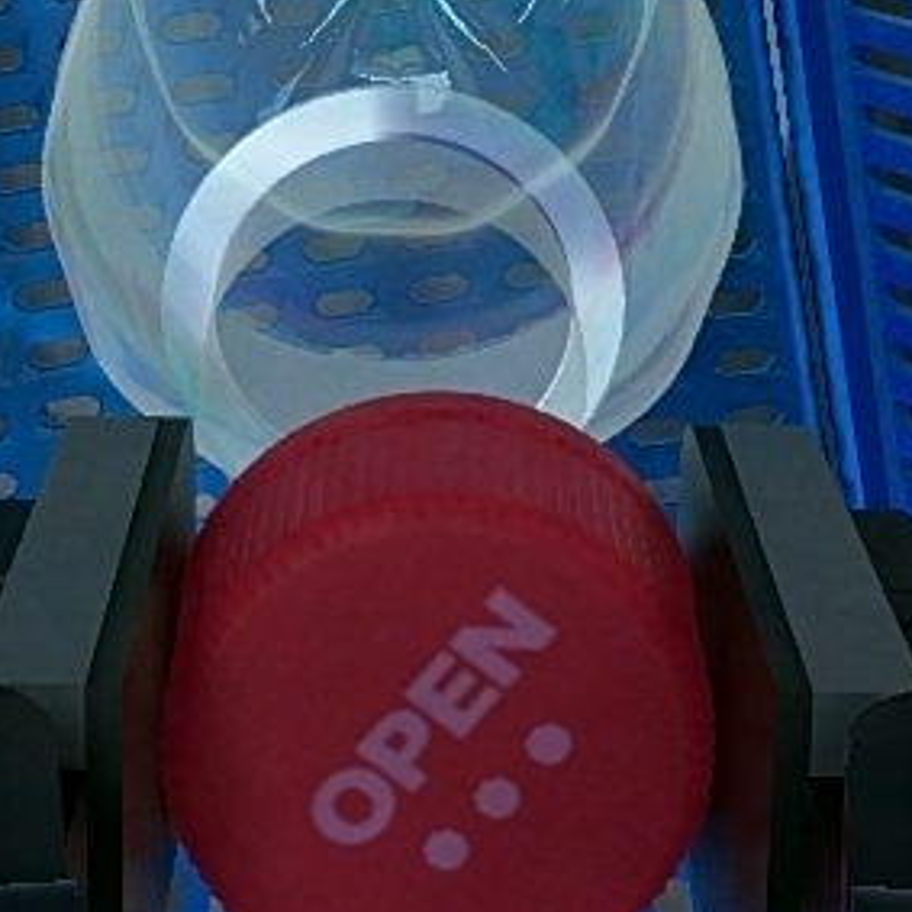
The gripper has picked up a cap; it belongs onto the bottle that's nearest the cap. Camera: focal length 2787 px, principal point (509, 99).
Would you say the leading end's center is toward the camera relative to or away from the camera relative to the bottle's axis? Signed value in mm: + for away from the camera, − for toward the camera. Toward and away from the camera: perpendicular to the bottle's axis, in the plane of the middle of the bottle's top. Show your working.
Leading end at (436, 637), bottle at (394, 313)
Gap along the axis ≈ 40.8 mm
Pushed straight on, it lands at (428, 385)
Its miss has a component of 72.8 px away from the camera
Scale that way ≈ 13.71 px/mm
Offset = 72.8 / 13.71 = 5.3 mm
Final answer: 5.3
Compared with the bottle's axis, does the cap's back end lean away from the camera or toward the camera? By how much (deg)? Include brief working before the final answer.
If it were straight, the cap would be seen about 25° from end-on
It's seen about 25° from end-on
Its back end leans 25 - 25 = 0°
Final answer: 0°
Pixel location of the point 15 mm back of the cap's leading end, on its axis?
(439, 764)
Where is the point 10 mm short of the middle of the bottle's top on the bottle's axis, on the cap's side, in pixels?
(394, 361)
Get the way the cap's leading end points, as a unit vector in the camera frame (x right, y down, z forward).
[-0.03, -0.24, 0.97]
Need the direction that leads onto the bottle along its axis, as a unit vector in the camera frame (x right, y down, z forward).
[-0.04, -0.24, 0.97]
